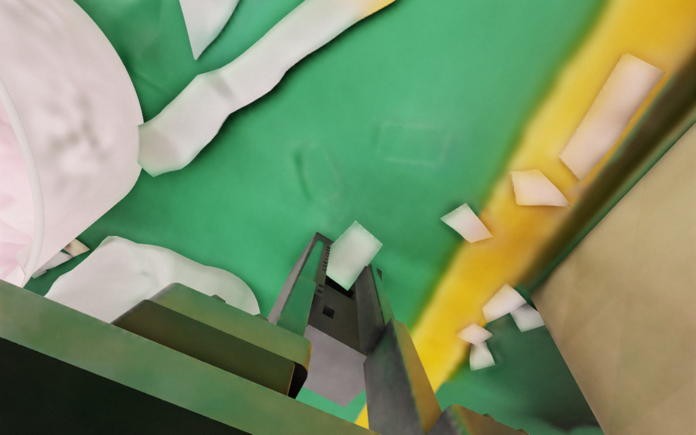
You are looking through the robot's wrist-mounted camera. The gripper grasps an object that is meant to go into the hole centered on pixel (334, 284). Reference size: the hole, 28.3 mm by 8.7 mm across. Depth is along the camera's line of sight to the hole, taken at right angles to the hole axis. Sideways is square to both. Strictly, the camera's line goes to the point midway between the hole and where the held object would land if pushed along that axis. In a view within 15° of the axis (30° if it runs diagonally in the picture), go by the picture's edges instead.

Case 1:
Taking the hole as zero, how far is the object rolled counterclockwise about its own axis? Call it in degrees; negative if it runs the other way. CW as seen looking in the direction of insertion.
-8

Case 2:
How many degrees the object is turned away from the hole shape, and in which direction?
8° clockwise

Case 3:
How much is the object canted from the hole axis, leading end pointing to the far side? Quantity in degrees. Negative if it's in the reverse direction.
3

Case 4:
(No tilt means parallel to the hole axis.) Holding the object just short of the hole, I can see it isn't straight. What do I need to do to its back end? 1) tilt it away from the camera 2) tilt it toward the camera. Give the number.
1

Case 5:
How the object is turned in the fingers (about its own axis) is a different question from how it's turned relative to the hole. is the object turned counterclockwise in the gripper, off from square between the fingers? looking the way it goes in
no

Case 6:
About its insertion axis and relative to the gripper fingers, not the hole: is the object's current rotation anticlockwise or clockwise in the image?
clockwise

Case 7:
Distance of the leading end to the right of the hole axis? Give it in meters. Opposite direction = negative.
-0.0040

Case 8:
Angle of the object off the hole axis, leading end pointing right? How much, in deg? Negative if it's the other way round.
-3

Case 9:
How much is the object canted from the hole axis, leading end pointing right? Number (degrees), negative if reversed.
-3

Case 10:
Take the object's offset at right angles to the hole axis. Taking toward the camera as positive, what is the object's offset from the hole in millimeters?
10.4 mm

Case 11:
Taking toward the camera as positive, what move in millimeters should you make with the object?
-10.4 mm

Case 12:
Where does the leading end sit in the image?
[331, 276]

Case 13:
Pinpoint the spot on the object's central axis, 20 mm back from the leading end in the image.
[352, 252]

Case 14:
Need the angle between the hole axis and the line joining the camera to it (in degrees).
56°

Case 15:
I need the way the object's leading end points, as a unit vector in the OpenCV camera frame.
[-0.57, 0.71, 0.42]

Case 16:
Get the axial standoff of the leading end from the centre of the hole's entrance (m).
0.0095 m

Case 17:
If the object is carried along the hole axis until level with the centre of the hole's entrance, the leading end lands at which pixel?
[322, 288]

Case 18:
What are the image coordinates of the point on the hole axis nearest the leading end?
[343, 273]
